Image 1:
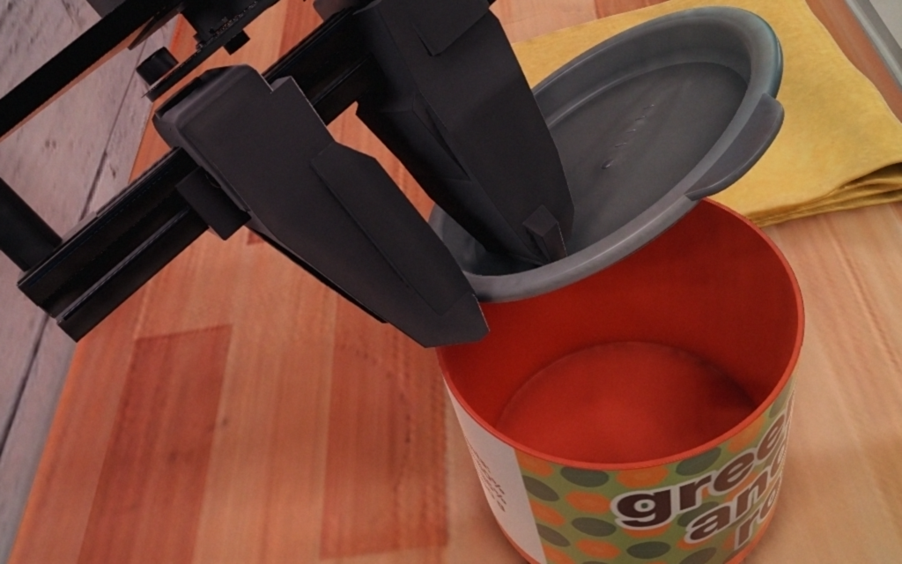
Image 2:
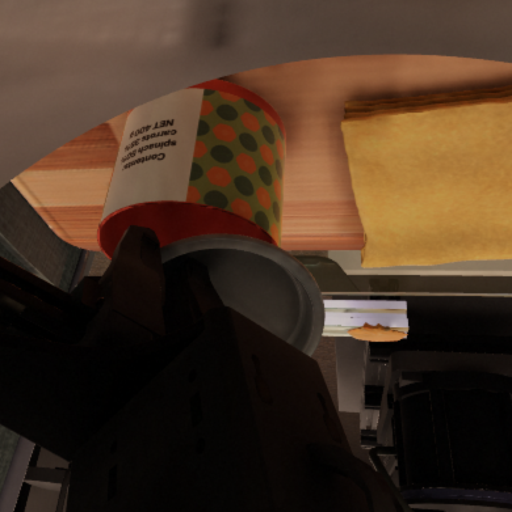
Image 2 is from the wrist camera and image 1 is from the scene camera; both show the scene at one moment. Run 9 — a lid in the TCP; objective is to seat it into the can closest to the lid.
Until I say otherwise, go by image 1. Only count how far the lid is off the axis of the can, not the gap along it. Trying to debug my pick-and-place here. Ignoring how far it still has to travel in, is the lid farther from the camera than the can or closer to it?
Farther

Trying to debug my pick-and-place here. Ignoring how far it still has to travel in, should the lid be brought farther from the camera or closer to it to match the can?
Closer

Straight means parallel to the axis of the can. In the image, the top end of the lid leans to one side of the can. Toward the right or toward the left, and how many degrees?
Toward the left, 26°

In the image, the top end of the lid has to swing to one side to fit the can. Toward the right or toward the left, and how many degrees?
Toward the right, 26°

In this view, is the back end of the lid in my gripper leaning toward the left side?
Yes

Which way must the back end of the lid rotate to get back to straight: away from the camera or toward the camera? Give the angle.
Toward the camera, 11°

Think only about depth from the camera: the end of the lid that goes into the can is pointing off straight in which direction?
Toward the camera
